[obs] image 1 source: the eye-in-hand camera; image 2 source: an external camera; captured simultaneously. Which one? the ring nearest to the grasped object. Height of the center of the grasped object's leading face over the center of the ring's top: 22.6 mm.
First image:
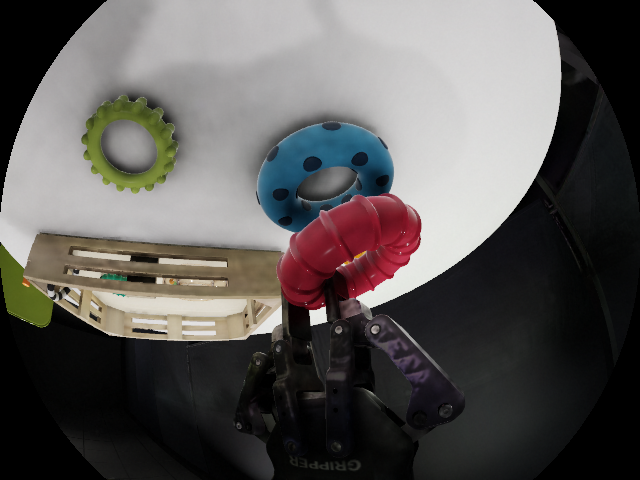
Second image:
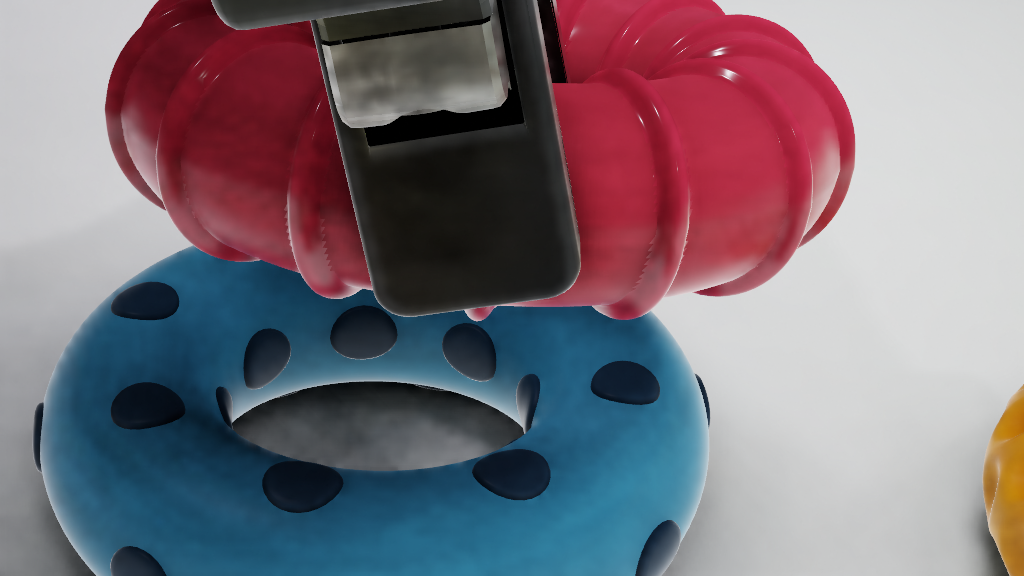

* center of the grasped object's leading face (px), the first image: (343, 241)
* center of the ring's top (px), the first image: (333, 201)
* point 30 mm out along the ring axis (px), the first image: (346, 240)
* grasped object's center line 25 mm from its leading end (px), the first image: (361, 272)
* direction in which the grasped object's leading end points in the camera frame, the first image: [-0.39, -0.75, 0.54]
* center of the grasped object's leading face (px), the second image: (473, 223)
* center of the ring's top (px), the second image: (378, 334)
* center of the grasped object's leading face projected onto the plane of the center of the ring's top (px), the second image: (466, 364)
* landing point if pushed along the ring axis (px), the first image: (334, 214)
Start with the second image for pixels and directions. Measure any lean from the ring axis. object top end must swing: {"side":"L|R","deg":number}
{"side":"L","deg":2}
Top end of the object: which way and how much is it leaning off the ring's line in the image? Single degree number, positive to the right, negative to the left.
2°
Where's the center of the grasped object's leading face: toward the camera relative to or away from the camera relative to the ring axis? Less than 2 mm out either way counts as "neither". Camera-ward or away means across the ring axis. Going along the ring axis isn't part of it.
toward
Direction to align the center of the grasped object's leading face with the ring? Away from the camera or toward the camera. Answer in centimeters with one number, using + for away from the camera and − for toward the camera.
0.70
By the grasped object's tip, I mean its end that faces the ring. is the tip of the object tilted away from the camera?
no
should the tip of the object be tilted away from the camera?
yes
